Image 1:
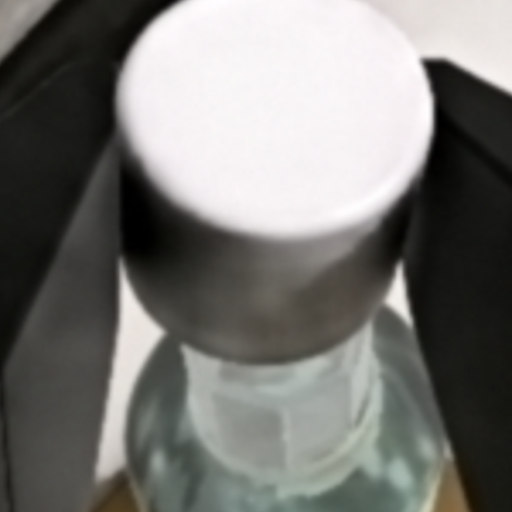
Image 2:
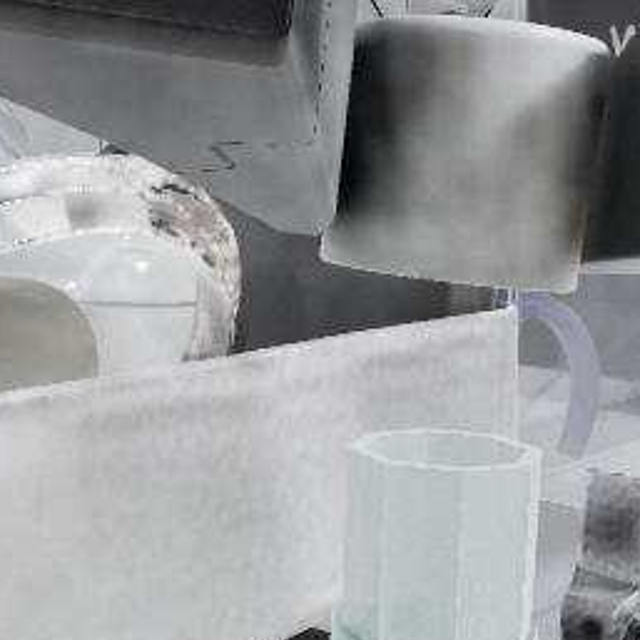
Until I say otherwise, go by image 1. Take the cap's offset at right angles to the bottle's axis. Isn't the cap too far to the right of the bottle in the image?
No
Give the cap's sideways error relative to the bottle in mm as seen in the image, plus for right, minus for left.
-0.8 mm
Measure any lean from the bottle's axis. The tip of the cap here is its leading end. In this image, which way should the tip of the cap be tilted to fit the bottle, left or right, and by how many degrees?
Right, 5.8 degrees
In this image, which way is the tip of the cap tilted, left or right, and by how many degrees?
Left, 5.8 degrees
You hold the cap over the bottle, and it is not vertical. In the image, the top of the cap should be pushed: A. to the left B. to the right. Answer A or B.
A
